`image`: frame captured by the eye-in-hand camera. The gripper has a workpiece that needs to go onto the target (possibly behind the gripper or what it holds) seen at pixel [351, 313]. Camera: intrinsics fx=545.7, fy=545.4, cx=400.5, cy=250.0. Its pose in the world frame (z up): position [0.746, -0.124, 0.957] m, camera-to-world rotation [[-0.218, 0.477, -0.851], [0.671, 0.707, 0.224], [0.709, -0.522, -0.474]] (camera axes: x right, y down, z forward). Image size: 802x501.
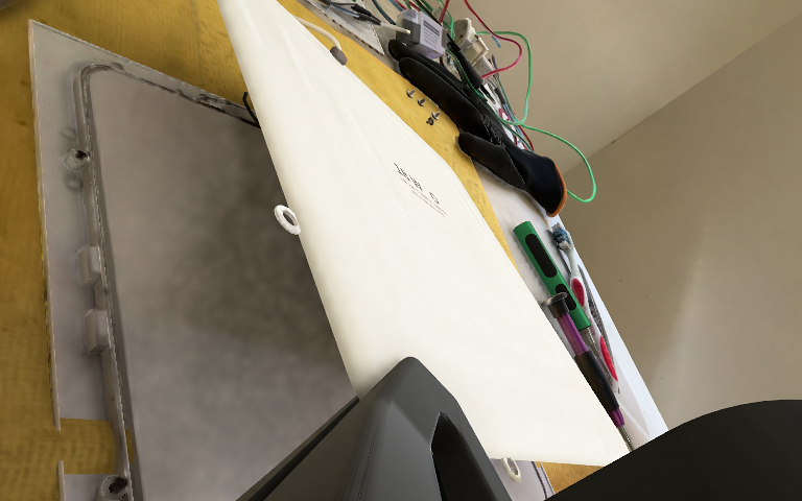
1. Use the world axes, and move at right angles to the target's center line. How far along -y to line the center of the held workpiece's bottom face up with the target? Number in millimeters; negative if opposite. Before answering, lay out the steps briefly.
Move toward the bottom of the picture ≈ 10.2 mm, along [0.27, 0.96, 0.00]
Move to the far side ≈ -15.2 mm, along [-0.96, 0.27, 0.00]
y: 10.2 × 0.96 + -15.2 × 0.27 = 5.7 mm
So: -5.7
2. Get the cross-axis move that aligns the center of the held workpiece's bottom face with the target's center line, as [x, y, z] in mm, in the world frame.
[17.4, 5.7, 0.0]
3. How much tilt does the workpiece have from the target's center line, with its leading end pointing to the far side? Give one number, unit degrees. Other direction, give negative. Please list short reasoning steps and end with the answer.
Leading end at (432, 223)
10 mm back along its center line: (452, 207)
If it were straight, that would be at (451, 209)
The difference has a component of 2.0 px to the far side
At about 0.96 px/mm, that's 2.0 / 0.96 = 2.1 mm
Its tail end leans asin(2.1 / 10) = 12° that way, so its leading end points to the near side
So: -12
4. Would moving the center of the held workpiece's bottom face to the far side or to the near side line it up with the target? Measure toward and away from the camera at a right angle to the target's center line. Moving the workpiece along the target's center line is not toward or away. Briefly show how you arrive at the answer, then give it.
Leading end at (432, 223), target at (351, 313)
Gap along the axis ≈ 45.8 mm
Pushed straight on, it lands at (354, 281)
Its miss has a component of 21.0 px to the far side
Scale that way ≈ 1.38 px/mm
Offset = 21.0 / 1.38 = 15.2 mm
So: Near side
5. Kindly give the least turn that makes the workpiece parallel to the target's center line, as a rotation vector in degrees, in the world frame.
[2, 12, 0]
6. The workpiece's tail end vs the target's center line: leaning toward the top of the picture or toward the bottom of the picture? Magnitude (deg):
Up, 1°
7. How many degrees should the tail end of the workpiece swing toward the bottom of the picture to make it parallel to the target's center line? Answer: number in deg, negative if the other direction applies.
1
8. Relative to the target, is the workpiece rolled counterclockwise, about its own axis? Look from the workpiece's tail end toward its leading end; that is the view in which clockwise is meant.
No
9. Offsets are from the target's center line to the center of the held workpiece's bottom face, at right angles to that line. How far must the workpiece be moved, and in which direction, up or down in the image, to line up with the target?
10.2 mm down
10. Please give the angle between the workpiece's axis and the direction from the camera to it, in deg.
78°
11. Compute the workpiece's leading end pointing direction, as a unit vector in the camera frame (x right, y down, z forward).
[-0.76, 0.59, 0.28]
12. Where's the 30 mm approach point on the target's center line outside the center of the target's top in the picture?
(404, 276)
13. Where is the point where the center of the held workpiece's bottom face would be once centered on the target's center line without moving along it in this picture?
(434, 255)
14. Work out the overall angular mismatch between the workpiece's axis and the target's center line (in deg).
12°
